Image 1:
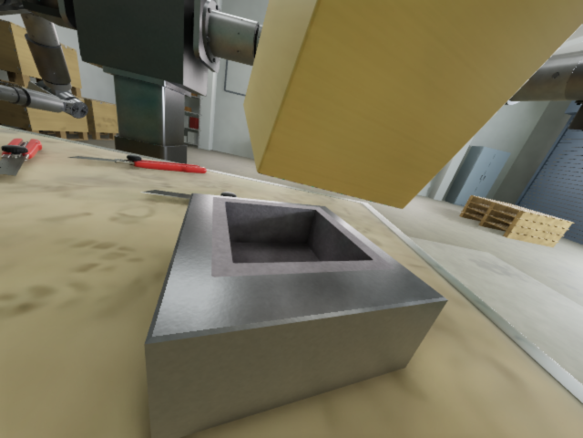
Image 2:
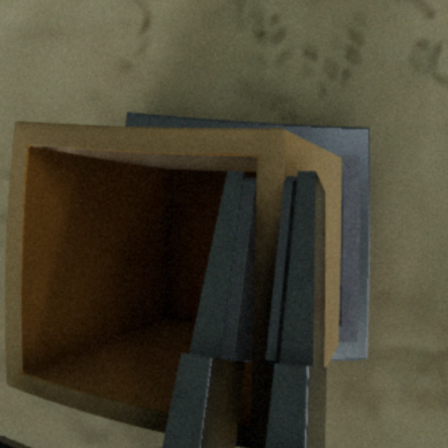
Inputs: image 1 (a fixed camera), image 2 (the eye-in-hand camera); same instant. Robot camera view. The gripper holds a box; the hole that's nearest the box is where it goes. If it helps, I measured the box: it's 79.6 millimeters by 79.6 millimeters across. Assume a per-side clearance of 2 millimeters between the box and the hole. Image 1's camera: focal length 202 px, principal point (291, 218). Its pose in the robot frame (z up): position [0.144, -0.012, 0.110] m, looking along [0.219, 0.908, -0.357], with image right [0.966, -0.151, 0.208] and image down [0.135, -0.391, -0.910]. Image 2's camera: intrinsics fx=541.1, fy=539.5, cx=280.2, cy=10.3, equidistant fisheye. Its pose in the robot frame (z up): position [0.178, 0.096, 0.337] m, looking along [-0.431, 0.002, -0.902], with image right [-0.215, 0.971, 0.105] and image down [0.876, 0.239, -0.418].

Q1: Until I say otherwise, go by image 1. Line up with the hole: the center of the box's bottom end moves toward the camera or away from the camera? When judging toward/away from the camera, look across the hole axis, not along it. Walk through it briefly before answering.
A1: Leading end at (316, 153), hole at (289, 226)
Gap along the axis ≈ 52.6 mm
Pushed straight in, it lands at (296, 234)
Its miss has a component of 5.4 px toward the camera
Scale that way ≈ 0.59 px/mm
Offset = 5.4 / 0.59 = 9.2 mm
=> Away
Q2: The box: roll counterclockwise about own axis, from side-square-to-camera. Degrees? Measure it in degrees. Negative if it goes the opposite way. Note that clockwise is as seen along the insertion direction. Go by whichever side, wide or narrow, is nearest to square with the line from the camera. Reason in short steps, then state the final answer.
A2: Across its leading end, its midline runs from (247, 130) to (366, 170)
Square to the camera, that would run from (254, 119) to (376, 185)
So it's rolled about 29° counterclockwise
=> +29
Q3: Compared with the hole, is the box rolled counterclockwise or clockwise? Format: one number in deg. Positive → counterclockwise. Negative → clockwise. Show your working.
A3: Across its leading end, its midline runs from (247, 130) to (366, 170)
Matched to the hole, that would run from (247, 129) to (366, 170)
So it's rolled about 0°
=> 0
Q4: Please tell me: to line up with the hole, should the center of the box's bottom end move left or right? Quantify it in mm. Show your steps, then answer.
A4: Leading end at (316, 153), hole at (289, 226)
Gap along the axis ≈ 52.6 mm
Pushed straight in, it lands at (296, 234)
Its miss has a component of 8.6 px right
Scale that way ≈ 1.45 px/mm
Offset = 8.6 / 1.45 = 5.9 mm
=> 5.9 mm left
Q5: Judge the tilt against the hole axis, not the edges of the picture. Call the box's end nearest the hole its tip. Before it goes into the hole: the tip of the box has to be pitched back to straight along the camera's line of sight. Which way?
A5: Toward the lens
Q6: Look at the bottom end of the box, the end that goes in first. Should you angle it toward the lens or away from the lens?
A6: toward
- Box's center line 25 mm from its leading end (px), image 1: (339, 108)
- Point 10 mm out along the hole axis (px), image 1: (292, 213)
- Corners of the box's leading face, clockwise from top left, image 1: (242, 105), (342, 143), (403, 210), (256, 173)
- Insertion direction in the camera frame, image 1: [-0.21, 0.91, 0.36]
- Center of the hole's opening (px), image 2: (262, 247)
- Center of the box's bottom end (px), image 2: (245, 249)
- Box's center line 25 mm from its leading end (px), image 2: (225, 255)
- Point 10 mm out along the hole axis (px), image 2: (263, 247)
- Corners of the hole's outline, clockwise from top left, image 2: (185, 163), (343, 171), (340, 326), (176, 320)
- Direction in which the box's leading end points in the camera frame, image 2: [0.24, 0.33, 0.91]
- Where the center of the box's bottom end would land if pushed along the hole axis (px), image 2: (240, 248)
